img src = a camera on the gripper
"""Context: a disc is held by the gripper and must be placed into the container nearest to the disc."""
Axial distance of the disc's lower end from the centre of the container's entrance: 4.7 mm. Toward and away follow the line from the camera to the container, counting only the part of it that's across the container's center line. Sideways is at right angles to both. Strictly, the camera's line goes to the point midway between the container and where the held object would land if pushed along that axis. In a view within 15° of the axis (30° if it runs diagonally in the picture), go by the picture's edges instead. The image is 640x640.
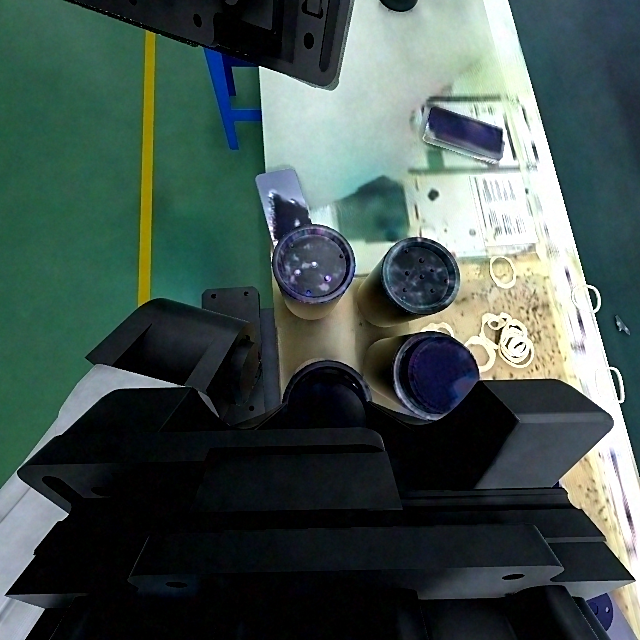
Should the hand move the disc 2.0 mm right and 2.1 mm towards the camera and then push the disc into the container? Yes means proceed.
No. Swing the disc's rear end 4° right, pivoting on its leading end. Then make that move, and slide it straight in.
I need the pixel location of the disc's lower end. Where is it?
(327, 412)
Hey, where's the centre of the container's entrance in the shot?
(328, 407)
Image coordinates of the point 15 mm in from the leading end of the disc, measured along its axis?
(328, 419)
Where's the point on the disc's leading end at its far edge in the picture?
(342, 451)
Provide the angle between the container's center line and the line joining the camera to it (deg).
15°
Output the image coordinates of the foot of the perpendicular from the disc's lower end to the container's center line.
(328, 409)
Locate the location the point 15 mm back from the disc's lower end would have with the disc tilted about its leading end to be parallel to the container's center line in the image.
(329, 418)
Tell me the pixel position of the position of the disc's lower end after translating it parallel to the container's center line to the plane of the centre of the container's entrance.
(326, 411)
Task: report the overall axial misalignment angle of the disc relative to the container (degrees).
4°
